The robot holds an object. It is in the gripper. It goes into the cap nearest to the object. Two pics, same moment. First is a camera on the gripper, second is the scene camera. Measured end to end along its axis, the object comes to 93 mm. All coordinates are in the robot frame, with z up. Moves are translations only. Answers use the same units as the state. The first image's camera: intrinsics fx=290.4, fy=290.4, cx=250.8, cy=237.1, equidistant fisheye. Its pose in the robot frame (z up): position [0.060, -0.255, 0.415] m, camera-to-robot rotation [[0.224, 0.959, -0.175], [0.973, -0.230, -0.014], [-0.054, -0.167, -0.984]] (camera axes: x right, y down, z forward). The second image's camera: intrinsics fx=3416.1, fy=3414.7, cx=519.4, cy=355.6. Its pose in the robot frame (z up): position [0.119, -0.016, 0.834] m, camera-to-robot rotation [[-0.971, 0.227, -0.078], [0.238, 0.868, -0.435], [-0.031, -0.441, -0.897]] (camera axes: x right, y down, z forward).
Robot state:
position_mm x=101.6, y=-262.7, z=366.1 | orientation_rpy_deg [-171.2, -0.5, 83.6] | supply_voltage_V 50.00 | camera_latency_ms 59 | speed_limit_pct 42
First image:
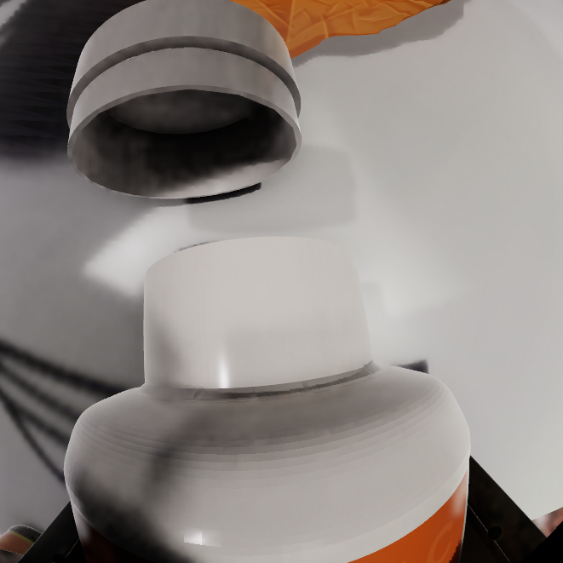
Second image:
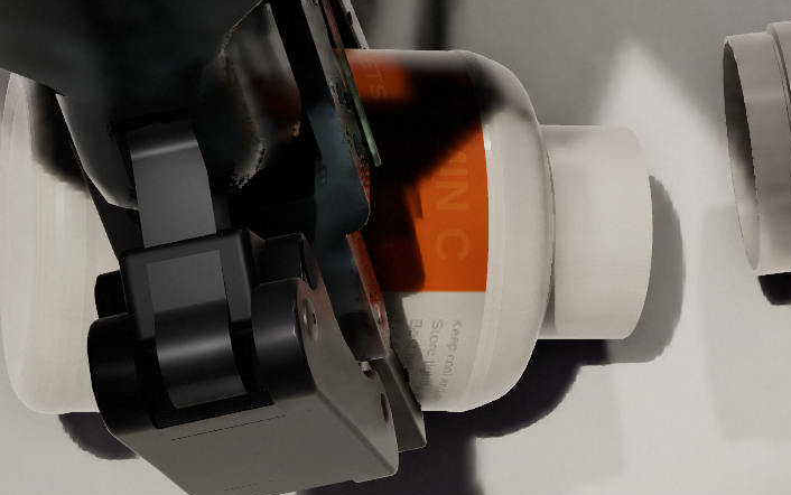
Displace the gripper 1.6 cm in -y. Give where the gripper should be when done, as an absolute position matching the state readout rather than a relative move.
x=101.6, y=-278.7, z=366.1
